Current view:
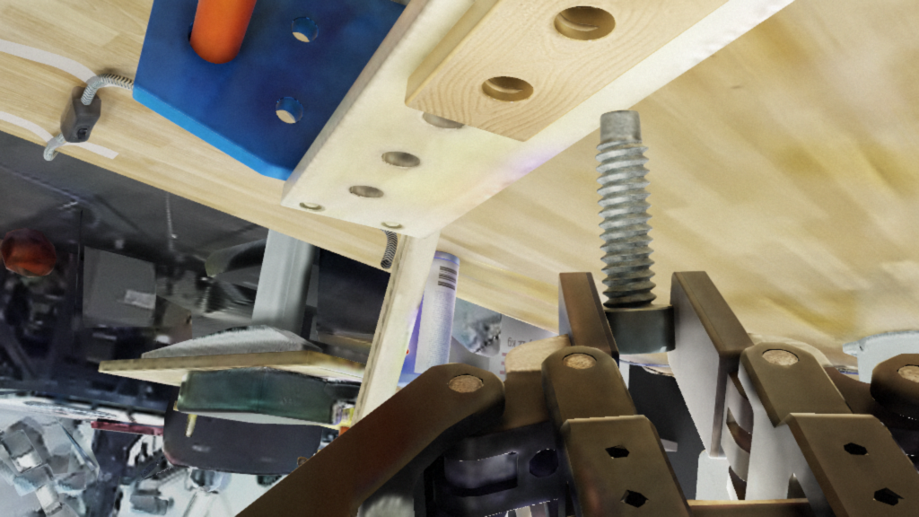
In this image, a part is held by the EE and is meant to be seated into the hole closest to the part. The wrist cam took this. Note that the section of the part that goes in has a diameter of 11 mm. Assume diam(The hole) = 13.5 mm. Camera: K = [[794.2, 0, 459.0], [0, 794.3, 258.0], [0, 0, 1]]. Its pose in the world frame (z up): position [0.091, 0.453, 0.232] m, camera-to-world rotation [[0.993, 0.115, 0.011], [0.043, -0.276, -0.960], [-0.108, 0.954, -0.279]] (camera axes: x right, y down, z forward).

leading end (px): [619, 112]
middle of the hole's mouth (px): [584, 24]
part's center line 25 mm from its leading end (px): [625, 228]
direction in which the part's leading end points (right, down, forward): [-0.05, -1.00, 0.02]
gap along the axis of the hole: 20.8 mm
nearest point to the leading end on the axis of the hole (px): [578, 108]
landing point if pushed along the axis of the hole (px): [624, 28]
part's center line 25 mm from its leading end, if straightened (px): [613, 222]
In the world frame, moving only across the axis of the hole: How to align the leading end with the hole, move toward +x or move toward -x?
-x
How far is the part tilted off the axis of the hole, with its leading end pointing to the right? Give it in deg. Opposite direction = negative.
-7
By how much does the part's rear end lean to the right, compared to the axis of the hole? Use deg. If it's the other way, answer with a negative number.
7
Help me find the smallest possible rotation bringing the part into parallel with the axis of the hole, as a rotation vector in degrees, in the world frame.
[-15, -10, 0]
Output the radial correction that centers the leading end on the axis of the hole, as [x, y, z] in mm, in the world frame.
[-8.9, -0.4, 0.0]
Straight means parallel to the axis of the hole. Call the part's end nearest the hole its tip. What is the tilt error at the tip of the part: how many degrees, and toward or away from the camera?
16° toward the camera
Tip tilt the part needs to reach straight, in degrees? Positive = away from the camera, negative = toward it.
+16°
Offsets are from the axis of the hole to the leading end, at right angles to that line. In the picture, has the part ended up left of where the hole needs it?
No
